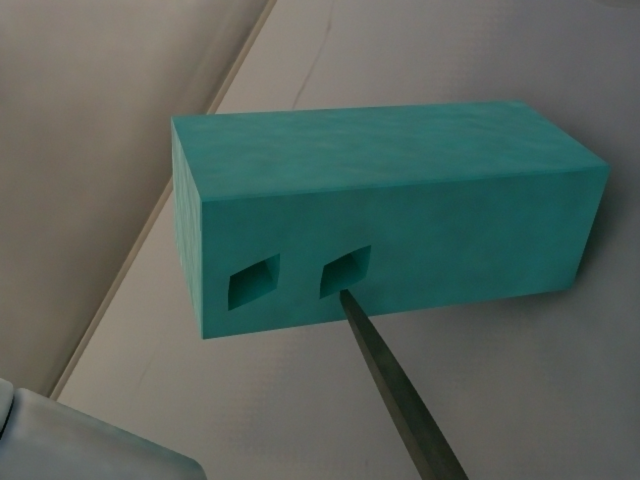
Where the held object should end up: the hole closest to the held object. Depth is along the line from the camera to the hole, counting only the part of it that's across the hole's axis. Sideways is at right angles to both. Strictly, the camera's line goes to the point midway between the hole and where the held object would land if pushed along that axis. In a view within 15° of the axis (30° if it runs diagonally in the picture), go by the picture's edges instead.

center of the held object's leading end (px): [342, 292]
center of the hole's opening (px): [345, 271]
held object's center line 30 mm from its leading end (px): [409, 416]
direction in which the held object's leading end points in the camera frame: [-0.33, -0.59, 0.74]
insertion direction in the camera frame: [-0.30, -0.53, 0.79]
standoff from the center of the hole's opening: 0.9 mm
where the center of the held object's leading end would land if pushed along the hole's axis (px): [340, 289]
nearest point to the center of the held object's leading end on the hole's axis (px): [346, 274]
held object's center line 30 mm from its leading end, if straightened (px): [406, 407]
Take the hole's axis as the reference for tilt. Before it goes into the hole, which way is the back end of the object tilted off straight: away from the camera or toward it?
The back end is tilted 4.7° away from the camera.
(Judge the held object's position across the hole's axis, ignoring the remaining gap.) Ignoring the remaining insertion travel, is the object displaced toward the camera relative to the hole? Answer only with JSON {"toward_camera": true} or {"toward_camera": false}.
{"toward_camera": false}
